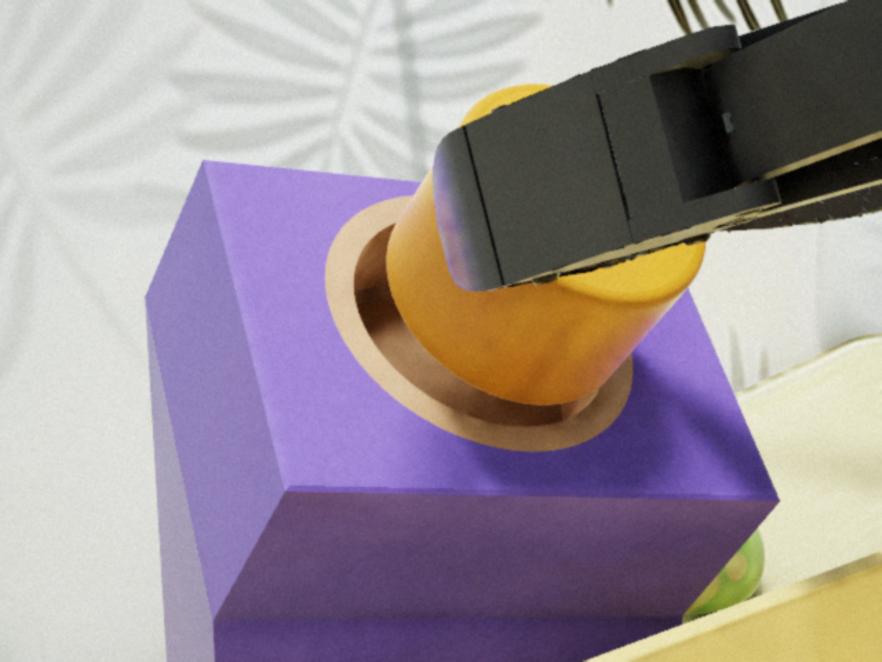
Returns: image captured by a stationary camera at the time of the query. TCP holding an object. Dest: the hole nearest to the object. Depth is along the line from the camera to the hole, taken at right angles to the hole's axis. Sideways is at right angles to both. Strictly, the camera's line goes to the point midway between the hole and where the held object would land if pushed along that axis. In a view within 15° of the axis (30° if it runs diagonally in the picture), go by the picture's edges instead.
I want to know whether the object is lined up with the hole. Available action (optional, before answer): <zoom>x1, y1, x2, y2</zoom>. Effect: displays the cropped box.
<zoom>290, 100, 740, 550</zoom>
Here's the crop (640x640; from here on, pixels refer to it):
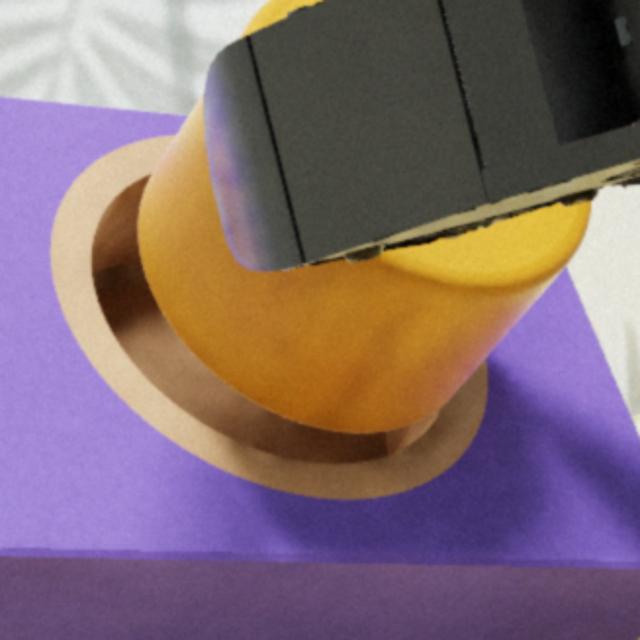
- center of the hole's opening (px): (274,308)
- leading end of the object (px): (305,280)
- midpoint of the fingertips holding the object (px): (372,183)
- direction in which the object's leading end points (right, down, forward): [-0.41, 0.56, 0.72]
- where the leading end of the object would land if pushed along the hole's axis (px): (293,299)
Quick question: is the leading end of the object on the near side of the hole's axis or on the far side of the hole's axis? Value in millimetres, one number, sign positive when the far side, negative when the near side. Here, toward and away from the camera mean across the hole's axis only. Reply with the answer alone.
4
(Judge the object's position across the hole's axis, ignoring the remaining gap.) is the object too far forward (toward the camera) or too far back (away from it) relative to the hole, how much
too far back, 4 mm
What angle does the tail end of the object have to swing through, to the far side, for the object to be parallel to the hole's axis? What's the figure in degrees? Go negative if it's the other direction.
4
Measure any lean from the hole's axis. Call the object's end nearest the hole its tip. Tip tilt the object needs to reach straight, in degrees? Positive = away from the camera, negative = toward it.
-4°
